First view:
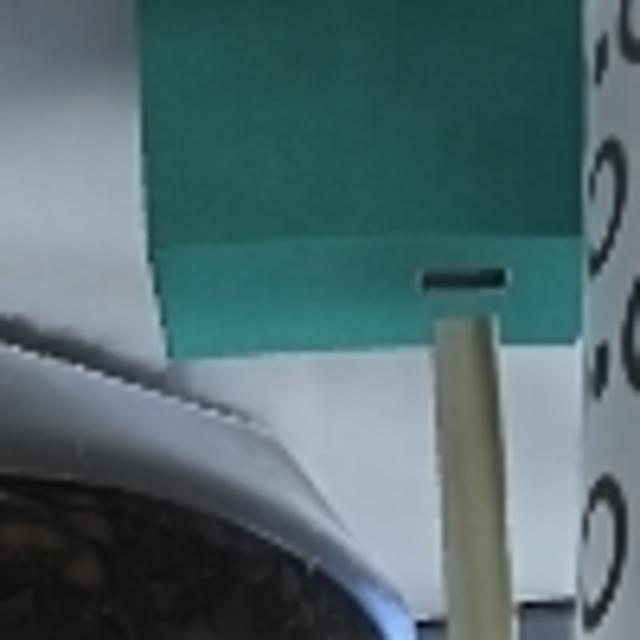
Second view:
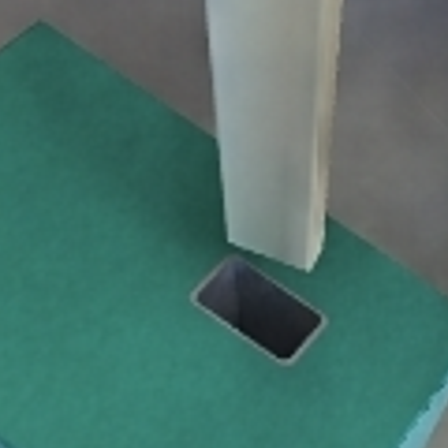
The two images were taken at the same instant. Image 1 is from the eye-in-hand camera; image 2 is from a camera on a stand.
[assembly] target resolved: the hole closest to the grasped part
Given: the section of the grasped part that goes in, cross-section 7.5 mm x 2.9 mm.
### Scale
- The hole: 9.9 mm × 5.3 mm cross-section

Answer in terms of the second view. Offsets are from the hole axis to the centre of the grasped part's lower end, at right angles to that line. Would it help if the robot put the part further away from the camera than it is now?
No
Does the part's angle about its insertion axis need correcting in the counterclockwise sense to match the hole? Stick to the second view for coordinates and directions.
No.
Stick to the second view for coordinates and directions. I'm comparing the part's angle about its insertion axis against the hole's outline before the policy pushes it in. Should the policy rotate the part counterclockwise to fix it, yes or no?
No.
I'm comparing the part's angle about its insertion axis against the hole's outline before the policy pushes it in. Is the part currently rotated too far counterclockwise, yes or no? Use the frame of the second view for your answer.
Yes.
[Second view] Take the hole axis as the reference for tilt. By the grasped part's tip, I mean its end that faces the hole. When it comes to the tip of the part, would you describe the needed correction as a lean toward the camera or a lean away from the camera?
Away
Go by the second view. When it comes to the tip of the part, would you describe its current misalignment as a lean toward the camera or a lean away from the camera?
Toward
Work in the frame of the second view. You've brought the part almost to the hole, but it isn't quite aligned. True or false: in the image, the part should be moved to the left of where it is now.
True
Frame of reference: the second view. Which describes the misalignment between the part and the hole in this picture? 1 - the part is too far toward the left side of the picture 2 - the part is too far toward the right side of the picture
2
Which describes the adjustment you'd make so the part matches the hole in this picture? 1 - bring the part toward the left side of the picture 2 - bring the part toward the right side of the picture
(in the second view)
1
